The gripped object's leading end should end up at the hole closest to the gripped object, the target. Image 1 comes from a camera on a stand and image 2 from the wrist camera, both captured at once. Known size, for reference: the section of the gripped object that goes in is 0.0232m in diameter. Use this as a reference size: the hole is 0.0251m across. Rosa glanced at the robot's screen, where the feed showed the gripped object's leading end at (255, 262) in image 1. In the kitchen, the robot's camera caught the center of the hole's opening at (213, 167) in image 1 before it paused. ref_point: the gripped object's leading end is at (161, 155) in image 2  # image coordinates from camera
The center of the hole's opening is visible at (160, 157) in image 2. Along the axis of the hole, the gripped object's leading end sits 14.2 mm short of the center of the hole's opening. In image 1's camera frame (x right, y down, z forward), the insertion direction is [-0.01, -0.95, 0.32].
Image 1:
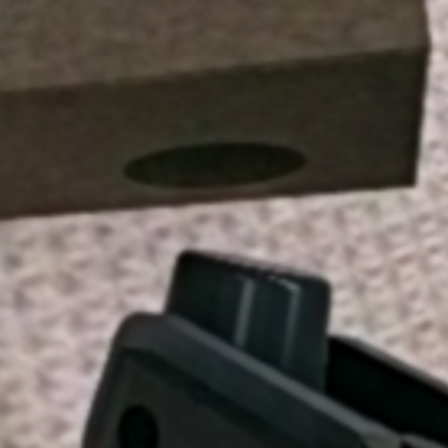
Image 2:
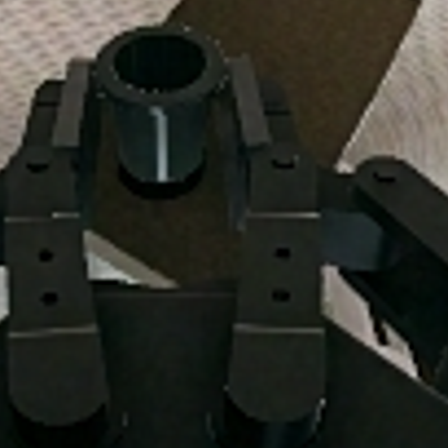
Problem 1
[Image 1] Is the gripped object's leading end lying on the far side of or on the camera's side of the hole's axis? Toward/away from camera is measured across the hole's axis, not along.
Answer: Camera's side
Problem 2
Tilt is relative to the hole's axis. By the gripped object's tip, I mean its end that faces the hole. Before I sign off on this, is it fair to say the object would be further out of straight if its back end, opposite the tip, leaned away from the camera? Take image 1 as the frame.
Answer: Yes
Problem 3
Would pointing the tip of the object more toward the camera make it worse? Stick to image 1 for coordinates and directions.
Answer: Yes
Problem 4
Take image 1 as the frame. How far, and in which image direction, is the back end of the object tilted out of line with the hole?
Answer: 15° to the left
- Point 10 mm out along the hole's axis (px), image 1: (219, 238)
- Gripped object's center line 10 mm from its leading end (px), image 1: (241, 337)
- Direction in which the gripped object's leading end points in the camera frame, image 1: [0.19, -0.98, 0.03]
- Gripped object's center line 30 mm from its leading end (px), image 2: (159, 62)
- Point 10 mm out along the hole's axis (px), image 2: (160, 141)
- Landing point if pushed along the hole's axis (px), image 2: (161, 177)
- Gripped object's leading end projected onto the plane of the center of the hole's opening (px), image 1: (245, 158)
